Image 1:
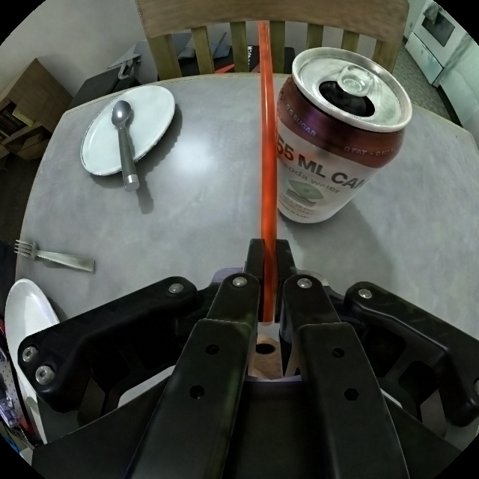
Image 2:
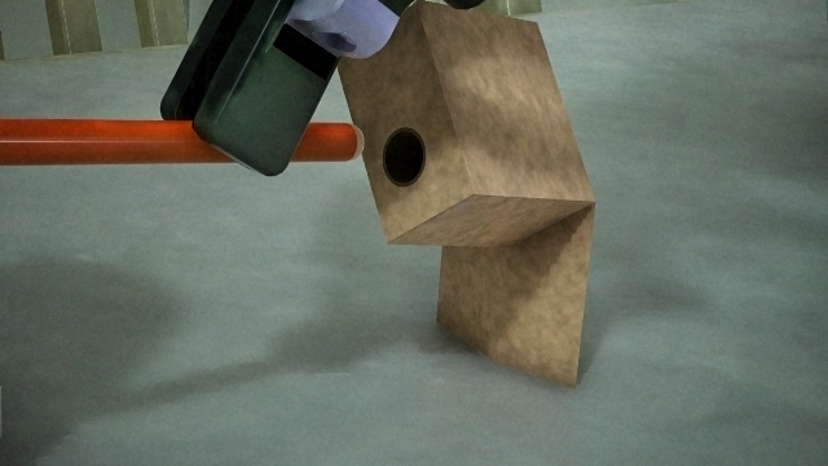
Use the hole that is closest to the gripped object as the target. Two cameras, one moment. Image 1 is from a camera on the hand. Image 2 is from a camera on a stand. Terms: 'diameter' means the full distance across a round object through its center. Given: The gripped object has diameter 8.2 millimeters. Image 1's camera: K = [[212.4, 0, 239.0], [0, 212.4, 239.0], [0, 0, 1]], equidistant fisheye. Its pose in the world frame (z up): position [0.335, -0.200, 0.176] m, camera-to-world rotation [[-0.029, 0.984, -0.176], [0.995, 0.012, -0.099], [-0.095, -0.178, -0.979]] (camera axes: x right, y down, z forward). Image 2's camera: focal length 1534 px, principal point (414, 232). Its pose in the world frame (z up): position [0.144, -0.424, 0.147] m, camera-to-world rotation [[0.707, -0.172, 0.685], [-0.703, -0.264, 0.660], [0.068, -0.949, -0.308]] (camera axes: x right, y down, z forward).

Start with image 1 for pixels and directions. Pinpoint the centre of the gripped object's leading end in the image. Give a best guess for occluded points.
(265, 324)
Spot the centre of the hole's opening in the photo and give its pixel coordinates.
(264, 348)
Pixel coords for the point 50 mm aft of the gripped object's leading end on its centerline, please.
(269, 228)
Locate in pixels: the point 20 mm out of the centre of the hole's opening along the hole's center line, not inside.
(265, 316)
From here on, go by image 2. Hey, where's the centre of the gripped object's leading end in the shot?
(352, 142)
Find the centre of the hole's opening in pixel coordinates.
(404, 157)
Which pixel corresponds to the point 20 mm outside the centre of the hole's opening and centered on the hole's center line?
(338, 151)
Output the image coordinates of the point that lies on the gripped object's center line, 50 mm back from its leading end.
(158, 142)
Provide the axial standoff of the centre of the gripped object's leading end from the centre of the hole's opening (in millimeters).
16.7 mm
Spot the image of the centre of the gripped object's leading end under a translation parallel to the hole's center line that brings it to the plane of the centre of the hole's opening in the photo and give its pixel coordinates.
(407, 147)
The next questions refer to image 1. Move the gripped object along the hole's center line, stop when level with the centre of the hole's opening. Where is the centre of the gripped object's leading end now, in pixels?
(263, 350)
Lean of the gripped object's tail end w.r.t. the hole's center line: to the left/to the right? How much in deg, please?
Right, 1°
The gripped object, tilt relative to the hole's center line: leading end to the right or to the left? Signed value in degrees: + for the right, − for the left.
-1
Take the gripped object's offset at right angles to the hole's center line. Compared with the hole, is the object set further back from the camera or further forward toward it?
Further forward
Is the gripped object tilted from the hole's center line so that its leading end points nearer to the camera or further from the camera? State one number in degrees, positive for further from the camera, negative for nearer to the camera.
-4
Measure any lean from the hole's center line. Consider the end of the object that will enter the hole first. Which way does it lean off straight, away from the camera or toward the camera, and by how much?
Toward the camera, 4°
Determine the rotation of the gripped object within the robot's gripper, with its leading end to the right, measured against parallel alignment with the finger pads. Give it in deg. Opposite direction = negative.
0
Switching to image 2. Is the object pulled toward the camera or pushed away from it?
pulled
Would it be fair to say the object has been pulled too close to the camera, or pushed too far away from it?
pulled
